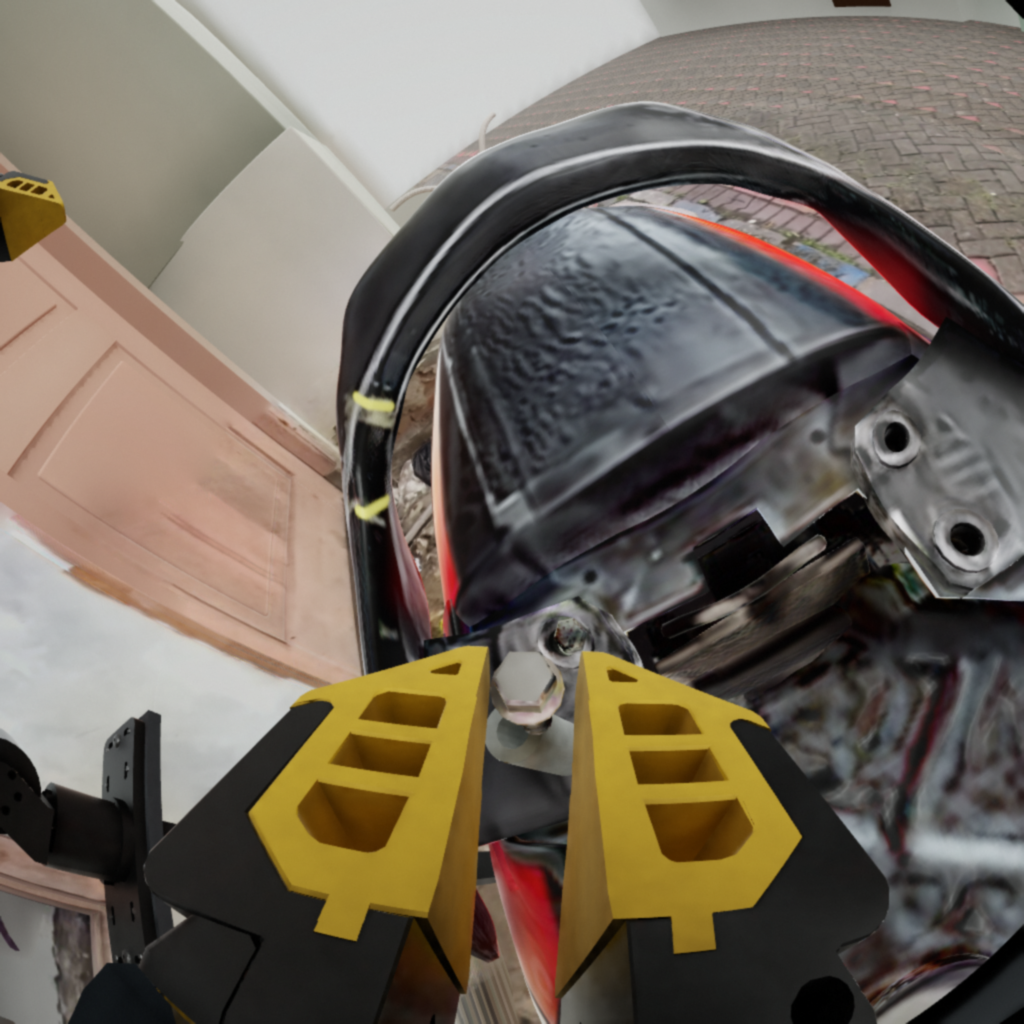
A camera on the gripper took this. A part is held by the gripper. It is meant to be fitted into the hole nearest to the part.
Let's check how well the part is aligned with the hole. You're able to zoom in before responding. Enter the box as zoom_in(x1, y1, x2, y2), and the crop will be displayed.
zoom_in(410, 610, 610, 810)
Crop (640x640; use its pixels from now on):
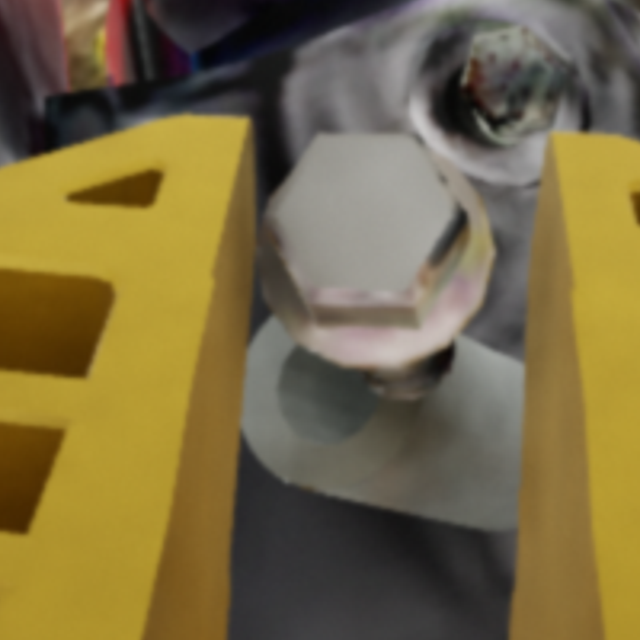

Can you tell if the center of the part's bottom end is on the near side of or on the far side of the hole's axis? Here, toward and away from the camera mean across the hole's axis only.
near side

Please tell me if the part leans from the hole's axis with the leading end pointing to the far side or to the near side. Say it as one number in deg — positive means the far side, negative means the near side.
17.8

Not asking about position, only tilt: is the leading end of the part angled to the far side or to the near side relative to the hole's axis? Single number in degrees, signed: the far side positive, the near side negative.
17.8
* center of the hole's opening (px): [328, 387]
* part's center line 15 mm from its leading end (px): [386, 289]
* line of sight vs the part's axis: 16.1°
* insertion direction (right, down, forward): [0.46, 0.52, 0.72]
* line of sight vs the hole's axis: 29.6°
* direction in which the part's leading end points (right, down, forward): [0.12, 0.63, 0.77]
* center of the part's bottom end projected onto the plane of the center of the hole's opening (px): [416, 359]
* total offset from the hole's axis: 7.1 mm
